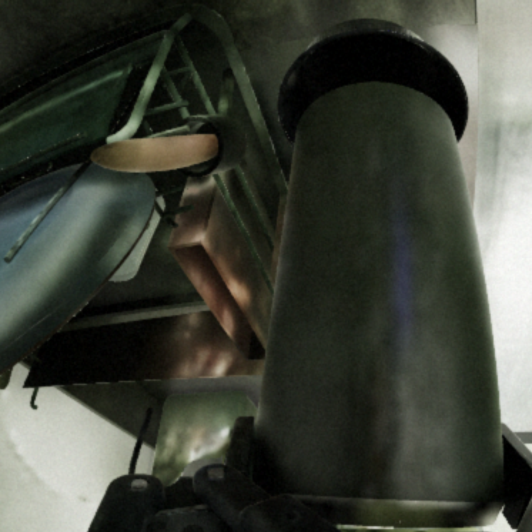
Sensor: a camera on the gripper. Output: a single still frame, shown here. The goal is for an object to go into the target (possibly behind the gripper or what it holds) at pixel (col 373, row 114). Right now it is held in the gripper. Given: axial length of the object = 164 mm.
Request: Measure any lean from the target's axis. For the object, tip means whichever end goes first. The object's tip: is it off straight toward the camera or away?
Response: Toward, by 11°.

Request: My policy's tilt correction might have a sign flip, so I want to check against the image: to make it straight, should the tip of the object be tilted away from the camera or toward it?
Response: The tip should be tilted away from the camera.

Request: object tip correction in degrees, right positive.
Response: -2

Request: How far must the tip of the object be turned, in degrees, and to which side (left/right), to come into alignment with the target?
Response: 2 degrees, left

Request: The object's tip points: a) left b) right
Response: b

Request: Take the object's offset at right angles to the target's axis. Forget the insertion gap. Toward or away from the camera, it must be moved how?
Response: Toward the camera

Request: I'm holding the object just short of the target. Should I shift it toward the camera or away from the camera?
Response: I should shift it toward the camera.
